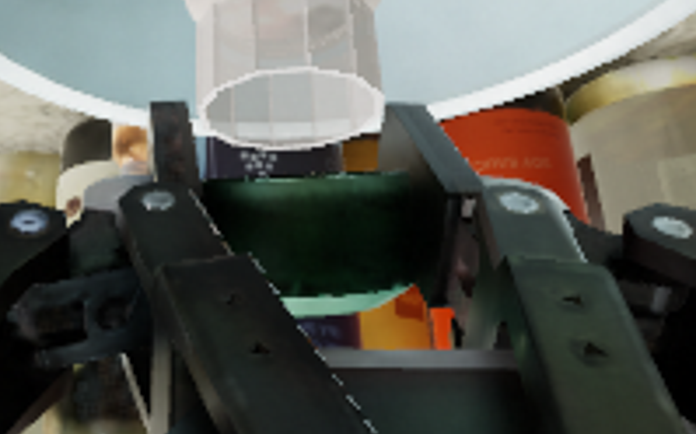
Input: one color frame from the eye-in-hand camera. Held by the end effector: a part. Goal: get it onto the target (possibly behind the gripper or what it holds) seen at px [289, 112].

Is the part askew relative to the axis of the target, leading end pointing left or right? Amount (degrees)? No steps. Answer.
Left, 1°

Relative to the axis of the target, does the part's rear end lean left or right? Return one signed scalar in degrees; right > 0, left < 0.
+1

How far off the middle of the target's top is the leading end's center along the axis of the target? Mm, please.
12.5 mm

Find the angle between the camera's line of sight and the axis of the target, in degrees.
64°

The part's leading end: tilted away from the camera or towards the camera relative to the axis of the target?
Towards

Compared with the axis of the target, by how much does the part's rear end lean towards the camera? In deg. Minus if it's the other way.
-22

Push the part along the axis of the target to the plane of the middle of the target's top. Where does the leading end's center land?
(288, 111)

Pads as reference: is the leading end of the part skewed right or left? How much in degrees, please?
Left, 4°

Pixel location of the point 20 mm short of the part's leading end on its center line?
(301, 286)

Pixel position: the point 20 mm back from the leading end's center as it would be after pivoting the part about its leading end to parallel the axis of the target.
(299, 283)

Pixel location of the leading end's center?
(292, 173)
